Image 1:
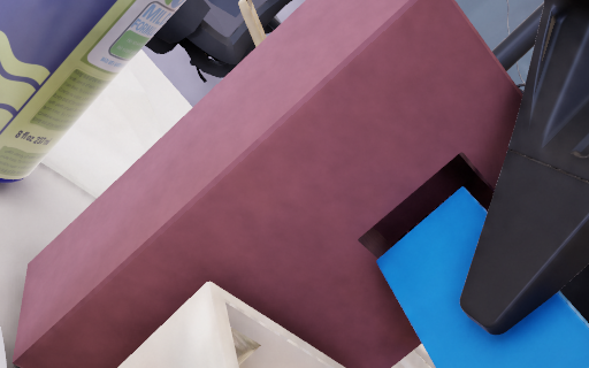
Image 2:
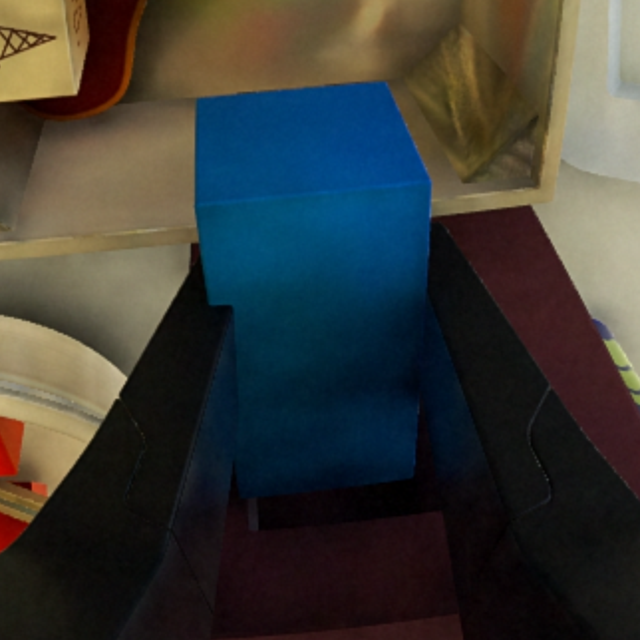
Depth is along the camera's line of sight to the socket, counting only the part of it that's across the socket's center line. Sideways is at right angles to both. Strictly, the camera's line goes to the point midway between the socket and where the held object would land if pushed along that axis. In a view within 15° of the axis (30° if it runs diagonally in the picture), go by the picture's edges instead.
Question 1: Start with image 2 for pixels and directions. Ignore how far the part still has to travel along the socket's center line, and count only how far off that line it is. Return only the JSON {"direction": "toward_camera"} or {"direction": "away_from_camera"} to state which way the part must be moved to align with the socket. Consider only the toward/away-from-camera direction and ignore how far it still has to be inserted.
{"direction": "toward_camera"}

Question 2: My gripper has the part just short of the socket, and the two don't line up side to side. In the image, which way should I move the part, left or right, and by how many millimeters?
Right, 4 mm

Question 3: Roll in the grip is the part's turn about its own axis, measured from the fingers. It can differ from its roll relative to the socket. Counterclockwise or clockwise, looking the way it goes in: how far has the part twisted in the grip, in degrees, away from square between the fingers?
counterclockwise, 6 degrees

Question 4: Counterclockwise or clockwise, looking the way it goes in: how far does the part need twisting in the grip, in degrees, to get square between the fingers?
clockwise, 6 degrees

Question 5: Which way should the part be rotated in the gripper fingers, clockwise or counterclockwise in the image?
Clockwise
